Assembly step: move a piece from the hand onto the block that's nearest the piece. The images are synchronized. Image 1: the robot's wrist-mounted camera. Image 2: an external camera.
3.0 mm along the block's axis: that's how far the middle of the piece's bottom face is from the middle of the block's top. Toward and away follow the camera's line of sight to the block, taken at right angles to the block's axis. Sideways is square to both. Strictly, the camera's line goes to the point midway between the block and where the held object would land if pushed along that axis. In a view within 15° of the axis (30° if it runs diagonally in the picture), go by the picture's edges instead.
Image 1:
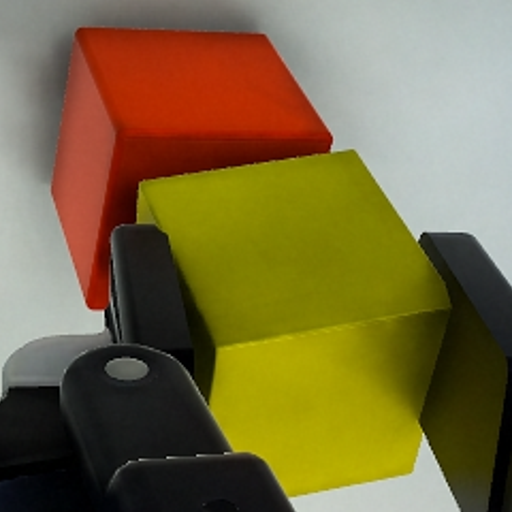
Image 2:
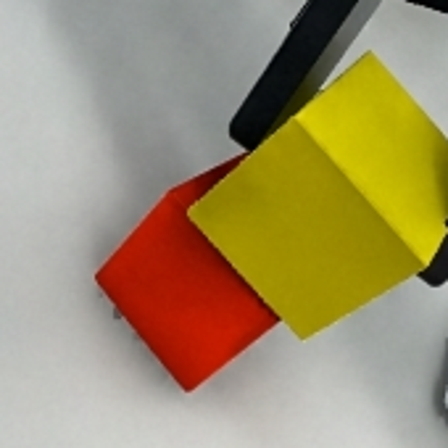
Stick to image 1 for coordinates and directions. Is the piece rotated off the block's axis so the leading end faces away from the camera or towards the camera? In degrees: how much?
6° towards
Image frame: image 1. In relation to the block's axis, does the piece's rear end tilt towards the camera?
No
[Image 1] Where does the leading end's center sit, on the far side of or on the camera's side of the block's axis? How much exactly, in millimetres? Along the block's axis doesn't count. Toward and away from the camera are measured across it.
3.1 mm to the far side
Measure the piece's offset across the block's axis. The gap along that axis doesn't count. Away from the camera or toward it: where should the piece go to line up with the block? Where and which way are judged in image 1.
Toward it
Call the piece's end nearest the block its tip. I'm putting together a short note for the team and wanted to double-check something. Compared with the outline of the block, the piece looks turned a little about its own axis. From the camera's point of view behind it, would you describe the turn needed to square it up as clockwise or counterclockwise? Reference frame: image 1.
Clockwise
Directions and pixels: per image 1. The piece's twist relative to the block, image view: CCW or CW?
CCW
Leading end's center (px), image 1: [236, 251]
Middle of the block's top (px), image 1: [209, 228]
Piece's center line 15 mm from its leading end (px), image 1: [276, 329]
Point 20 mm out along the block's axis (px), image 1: [254, 322]
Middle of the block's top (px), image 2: [266, 226]
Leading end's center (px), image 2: [283, 234]
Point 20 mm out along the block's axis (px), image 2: [336, 162]
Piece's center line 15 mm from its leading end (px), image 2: [337, 194]
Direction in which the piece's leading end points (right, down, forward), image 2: [-0.61, 0.51, 0.61]
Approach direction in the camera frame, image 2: [-0.61, 0.58, 0.53]
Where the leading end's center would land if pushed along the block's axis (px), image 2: [273, 243]
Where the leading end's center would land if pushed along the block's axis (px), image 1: [230, 238]
